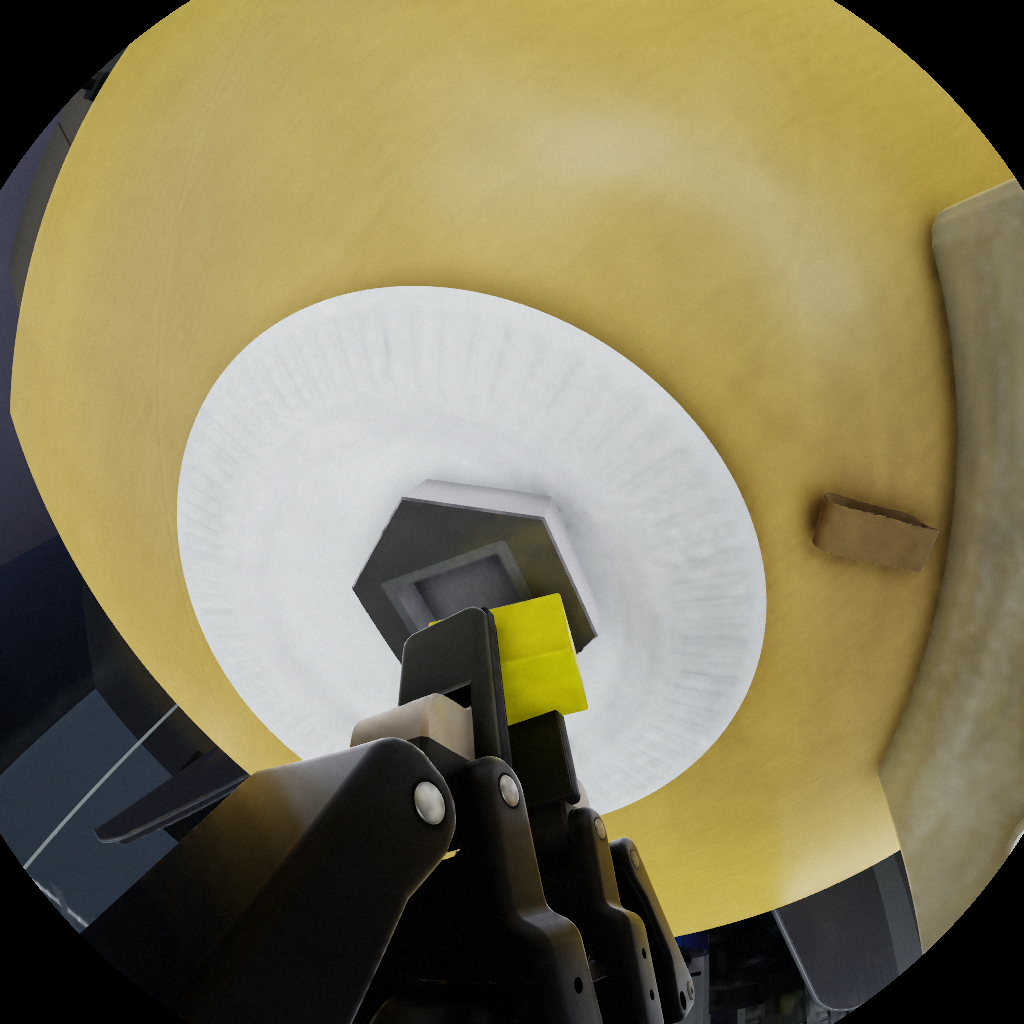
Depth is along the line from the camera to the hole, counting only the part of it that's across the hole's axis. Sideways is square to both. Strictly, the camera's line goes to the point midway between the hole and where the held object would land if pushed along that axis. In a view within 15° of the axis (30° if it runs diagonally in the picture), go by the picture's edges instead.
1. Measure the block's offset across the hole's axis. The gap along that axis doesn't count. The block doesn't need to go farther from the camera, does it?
Yes, it does.

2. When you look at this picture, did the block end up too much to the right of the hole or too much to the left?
right

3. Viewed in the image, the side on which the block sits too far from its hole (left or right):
Right

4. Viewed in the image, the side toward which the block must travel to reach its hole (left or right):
Left

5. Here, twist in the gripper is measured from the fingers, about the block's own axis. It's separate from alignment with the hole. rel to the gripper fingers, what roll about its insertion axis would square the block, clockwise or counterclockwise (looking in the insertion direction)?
counterclockwise

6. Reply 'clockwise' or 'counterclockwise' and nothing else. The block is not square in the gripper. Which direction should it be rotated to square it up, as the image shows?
counterclockwise

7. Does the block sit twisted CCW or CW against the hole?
It sits twisted 11° CW.

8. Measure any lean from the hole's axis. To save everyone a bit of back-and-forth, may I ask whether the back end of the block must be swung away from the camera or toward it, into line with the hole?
Toward

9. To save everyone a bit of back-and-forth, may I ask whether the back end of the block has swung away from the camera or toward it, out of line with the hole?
Away

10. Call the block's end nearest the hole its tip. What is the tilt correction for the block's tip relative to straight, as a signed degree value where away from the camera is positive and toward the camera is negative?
+6°

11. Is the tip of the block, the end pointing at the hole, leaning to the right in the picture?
No

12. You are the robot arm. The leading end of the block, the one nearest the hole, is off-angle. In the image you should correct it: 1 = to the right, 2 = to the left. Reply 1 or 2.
1
